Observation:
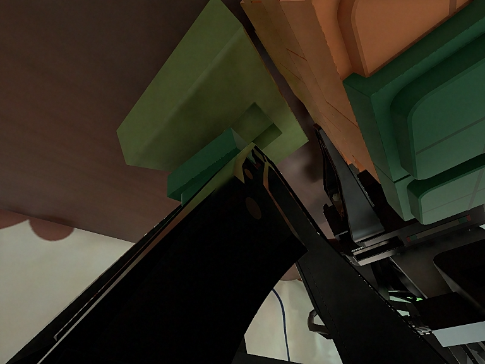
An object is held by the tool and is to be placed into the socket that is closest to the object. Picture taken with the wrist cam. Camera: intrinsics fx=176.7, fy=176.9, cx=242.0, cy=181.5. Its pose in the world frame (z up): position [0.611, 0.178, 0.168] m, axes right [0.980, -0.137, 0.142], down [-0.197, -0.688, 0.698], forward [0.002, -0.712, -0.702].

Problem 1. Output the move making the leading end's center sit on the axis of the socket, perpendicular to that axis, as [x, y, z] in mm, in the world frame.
[13.2, -4.6, -6.3]

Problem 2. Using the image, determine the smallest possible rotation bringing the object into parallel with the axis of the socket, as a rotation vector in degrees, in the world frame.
[13, 14, 2]

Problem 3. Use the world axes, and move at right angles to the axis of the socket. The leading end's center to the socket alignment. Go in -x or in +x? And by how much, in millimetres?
13.2 mm +x

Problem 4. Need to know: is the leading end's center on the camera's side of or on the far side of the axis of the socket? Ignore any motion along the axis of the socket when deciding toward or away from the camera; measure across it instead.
camera's side

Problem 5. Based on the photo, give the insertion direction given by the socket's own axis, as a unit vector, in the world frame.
[-0.29, 0.38, -0.88]

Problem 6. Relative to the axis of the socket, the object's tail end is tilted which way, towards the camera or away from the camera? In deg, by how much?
15° towards

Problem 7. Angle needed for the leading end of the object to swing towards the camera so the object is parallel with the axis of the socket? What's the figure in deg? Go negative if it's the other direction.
15

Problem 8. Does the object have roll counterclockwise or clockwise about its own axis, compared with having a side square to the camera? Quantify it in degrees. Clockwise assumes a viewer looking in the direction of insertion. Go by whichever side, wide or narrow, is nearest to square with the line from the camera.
33° counterclockwise

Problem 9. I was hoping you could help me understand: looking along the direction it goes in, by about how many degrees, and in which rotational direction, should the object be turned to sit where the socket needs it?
2° counterclockwise

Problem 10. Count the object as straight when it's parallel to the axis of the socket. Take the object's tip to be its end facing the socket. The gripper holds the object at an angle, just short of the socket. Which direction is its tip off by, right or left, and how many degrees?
Right, 11 degrees

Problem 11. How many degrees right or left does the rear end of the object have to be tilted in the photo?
11° right.

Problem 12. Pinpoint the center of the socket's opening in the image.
(242, 145)

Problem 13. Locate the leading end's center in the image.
(224, 172)

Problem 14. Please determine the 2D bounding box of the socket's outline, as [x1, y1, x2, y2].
[192, 101, 282, 171]

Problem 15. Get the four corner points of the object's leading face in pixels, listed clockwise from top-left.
(166, 176), (230, 126), (274, 168), (221, 200)

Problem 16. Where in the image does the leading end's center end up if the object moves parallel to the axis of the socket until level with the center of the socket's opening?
(213, 150)

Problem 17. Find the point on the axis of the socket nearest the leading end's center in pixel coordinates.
(254, 164)

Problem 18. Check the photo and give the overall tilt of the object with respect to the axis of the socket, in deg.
19

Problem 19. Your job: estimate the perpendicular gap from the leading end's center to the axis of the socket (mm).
15.3
